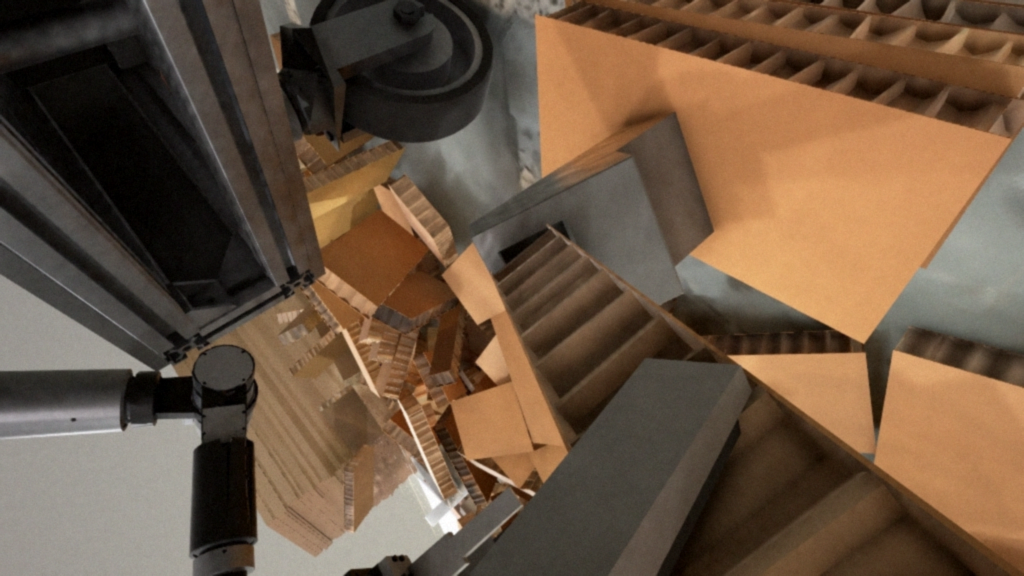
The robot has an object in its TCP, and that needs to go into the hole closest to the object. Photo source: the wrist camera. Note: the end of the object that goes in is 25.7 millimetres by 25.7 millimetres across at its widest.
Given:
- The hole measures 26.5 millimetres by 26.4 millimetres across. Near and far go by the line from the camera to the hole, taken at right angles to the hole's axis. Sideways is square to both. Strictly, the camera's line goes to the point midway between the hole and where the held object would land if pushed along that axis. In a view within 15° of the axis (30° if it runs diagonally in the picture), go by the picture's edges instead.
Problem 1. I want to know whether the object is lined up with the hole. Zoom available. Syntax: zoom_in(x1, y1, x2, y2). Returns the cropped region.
zoom_in(360, 190, 670, 500)
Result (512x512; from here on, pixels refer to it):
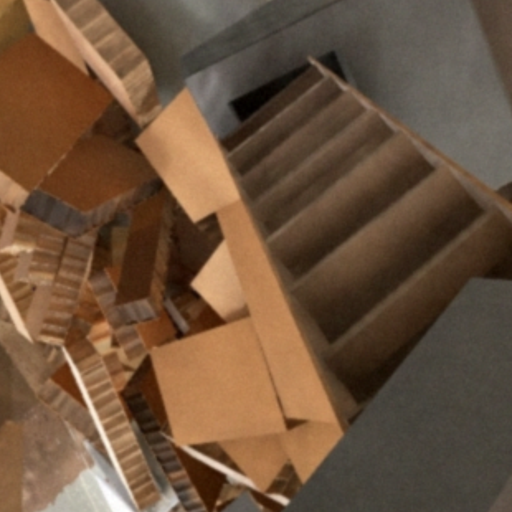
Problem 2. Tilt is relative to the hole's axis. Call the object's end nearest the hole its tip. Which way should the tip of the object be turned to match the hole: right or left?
Right
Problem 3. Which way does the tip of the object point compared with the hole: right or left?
Left
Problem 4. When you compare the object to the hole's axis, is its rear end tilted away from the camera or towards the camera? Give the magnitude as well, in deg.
towards, 0.8°
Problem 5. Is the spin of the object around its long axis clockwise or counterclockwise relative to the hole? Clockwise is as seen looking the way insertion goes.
counterclockwise
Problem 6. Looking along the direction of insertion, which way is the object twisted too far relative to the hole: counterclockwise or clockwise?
counterclockwise
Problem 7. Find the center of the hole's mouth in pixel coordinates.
[308, 128]
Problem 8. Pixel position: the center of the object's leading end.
[298, 140]
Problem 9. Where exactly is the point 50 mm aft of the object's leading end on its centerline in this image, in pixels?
[366, 226]
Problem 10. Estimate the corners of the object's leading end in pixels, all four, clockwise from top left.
[213, 134], [309, 55], [379, 146], [287, 220]
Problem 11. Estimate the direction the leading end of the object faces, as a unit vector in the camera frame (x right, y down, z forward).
[-0.16, -0.29, 0.94]
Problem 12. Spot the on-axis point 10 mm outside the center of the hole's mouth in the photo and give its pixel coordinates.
[316, 142]
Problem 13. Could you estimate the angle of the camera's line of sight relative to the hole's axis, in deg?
19.8°
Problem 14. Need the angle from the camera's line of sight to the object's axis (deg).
19.7°
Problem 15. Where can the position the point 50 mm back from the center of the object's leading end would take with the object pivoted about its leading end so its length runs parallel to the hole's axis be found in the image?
[348, 240]
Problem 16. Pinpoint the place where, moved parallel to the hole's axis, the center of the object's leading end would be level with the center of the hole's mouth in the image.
[294, 133]
